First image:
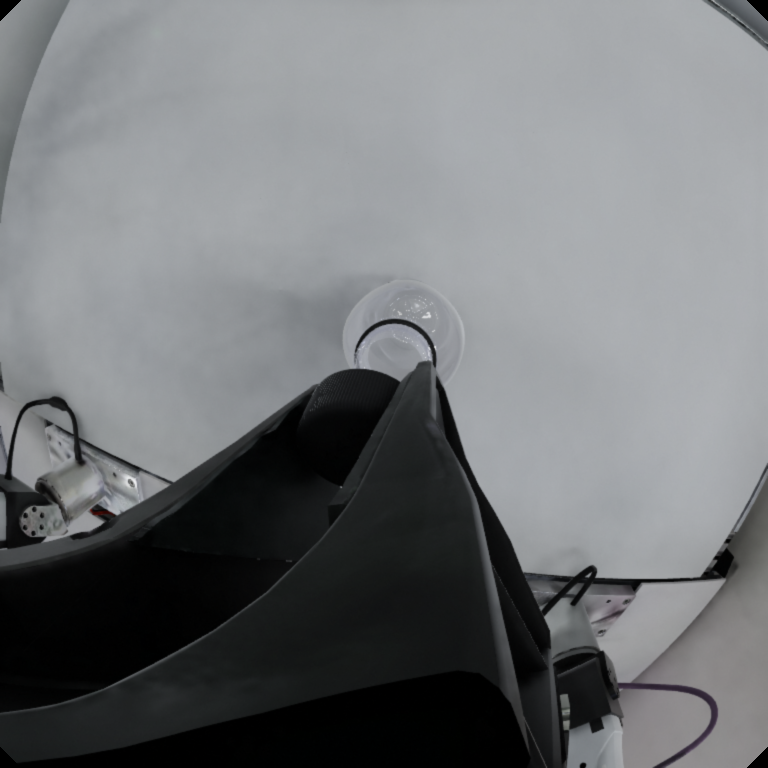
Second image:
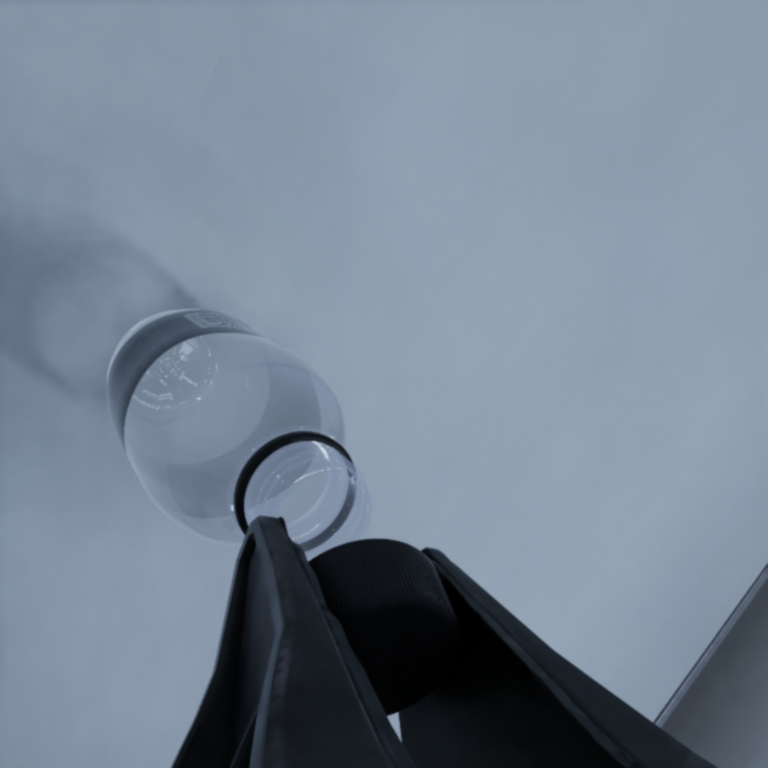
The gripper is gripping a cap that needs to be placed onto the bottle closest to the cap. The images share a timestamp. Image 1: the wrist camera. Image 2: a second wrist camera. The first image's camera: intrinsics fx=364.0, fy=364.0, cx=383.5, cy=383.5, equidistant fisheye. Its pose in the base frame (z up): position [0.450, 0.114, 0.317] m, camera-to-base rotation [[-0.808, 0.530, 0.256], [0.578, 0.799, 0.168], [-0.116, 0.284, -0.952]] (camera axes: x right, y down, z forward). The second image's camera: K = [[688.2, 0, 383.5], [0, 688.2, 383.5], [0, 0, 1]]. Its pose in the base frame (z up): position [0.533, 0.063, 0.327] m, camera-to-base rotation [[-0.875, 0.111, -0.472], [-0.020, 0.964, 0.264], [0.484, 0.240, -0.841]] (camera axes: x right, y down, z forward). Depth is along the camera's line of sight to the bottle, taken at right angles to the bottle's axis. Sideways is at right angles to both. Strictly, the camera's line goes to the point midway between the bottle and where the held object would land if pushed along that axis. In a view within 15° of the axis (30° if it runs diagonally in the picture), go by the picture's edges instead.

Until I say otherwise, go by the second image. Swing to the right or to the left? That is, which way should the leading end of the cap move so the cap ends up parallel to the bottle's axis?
left
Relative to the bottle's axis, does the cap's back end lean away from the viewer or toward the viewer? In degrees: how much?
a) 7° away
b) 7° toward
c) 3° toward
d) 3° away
d
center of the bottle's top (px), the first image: [391, 369]
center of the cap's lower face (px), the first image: [365, 416]
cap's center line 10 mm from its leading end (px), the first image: [358, 442]
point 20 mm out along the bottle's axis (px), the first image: [384, 387]
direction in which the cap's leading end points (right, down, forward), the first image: [0.15, -0.58, 0.80]
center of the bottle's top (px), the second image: [323, 519]
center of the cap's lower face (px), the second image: [359, 601]
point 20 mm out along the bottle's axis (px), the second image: [365, 560]
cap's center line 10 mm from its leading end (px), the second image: [372, 646]
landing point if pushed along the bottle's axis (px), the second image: [297, 532]
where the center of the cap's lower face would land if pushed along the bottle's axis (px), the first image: [380, 384]
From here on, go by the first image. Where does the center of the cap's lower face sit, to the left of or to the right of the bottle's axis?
left
